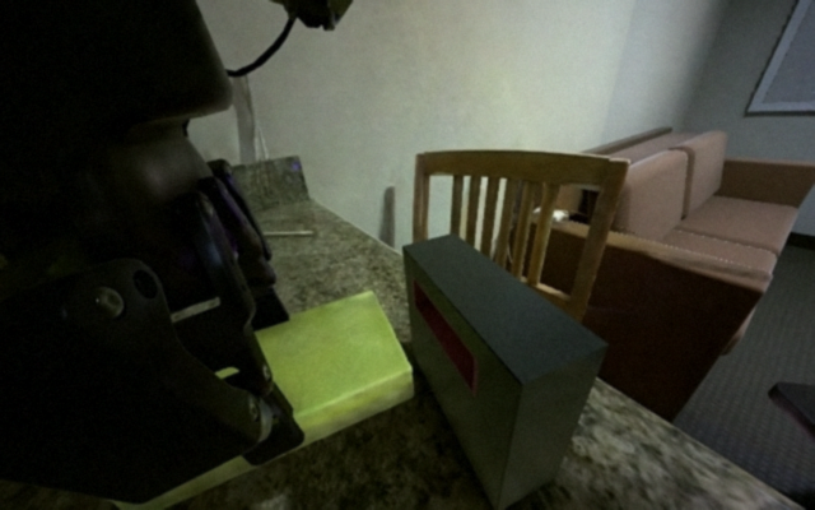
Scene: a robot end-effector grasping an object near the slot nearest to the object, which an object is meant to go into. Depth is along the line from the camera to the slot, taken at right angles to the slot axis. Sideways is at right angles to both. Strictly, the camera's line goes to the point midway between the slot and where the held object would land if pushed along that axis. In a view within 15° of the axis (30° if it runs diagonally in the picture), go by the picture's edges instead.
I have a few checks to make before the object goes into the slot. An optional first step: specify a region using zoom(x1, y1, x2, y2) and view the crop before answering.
zoom(190, 180, 520, 510)
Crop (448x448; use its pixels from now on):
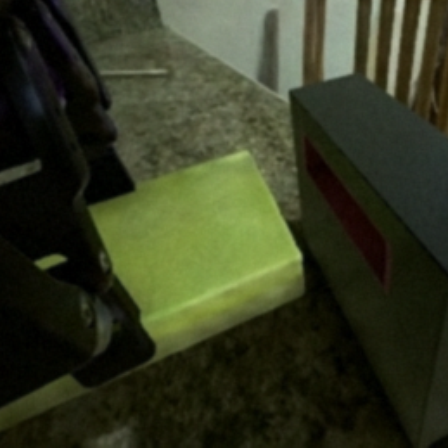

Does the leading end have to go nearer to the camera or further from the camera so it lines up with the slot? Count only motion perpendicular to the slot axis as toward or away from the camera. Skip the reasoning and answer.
nearer

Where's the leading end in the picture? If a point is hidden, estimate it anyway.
[274, 210]

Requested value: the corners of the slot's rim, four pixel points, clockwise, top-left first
[303, 133], [386, 241], [384, 287], [306, 171]

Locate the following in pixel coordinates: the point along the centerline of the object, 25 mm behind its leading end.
[216, 231]

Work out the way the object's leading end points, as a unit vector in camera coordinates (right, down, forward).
[0.92, -0.25, 0.29]

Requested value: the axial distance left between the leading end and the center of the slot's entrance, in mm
25.7

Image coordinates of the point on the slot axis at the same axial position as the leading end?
[280, 219]

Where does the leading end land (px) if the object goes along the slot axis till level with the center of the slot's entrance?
[328, 191]
